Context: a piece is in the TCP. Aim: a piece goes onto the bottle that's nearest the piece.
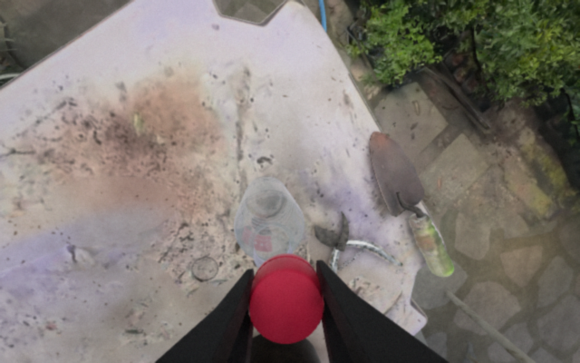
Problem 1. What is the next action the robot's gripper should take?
Tilt the piece's rear end 5° right and 7° away from the camera, pivoting on its leading end. Move the piece 4 mm left. Then guide it straight on.
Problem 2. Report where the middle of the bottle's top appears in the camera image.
(273, 255)
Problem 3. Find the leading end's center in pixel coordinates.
(286, 285)
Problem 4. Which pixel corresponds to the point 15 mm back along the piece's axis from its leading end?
(286, 304)
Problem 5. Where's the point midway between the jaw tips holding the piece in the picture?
(285, 274)
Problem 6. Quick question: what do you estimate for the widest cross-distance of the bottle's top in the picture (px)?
40 px
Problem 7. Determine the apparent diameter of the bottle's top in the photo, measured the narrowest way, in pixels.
37 px
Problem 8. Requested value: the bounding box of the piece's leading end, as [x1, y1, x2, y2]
[253, 253, 318, 318]
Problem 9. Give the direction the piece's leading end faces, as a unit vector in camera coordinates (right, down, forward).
[-0.02, -0.02, 1.00]
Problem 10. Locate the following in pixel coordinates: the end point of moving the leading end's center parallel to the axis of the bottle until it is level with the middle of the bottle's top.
(280, 253)
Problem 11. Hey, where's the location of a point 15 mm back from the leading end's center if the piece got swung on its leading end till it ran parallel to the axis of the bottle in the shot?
(290, 307)
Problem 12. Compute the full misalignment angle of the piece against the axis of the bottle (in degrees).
9°
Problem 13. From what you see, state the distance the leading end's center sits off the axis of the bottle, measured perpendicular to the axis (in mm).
4 mm
